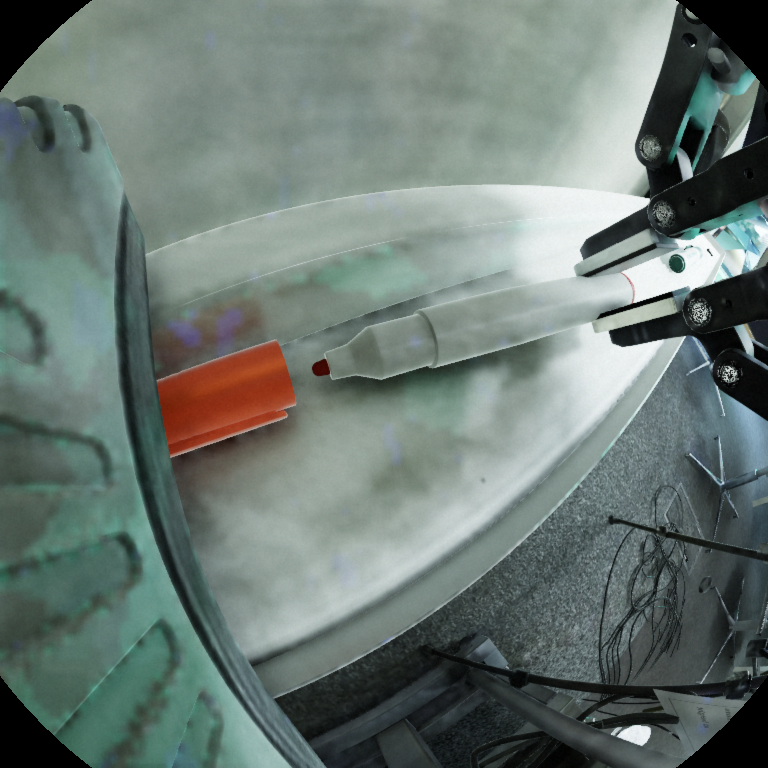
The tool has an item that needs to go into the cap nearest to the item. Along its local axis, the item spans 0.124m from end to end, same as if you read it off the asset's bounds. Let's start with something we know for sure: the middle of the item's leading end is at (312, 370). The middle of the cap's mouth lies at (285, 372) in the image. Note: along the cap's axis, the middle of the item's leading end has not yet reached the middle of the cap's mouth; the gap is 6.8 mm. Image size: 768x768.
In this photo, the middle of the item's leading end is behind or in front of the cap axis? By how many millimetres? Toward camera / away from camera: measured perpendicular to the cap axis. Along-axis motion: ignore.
Hard to tell from this view: somewhere between 6 mm in front and 6 mm behind. I'd look again from closer, or from another side.

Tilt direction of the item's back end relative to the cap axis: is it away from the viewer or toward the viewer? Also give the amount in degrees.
toward, 8°

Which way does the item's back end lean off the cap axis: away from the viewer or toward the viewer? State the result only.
toward

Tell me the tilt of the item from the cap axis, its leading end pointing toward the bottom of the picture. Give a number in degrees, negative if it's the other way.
-1

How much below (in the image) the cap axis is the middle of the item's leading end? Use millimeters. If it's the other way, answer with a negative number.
+2

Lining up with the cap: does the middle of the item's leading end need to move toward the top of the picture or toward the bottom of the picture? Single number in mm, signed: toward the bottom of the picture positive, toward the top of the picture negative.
-2

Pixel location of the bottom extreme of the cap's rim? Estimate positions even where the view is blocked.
(294, 401)

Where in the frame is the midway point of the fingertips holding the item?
(596, 297)

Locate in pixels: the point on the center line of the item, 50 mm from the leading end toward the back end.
(485, 323)

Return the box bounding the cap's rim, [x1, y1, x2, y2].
[276, 343, 294, 401]

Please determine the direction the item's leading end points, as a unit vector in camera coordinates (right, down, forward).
[-0.93, 0.28, -0.22]

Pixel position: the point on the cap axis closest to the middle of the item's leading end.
(312, 363)

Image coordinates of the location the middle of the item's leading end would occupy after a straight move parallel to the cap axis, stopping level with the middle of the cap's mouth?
(286, 379)

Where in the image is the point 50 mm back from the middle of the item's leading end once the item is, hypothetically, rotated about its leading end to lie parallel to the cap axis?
(472, 323)
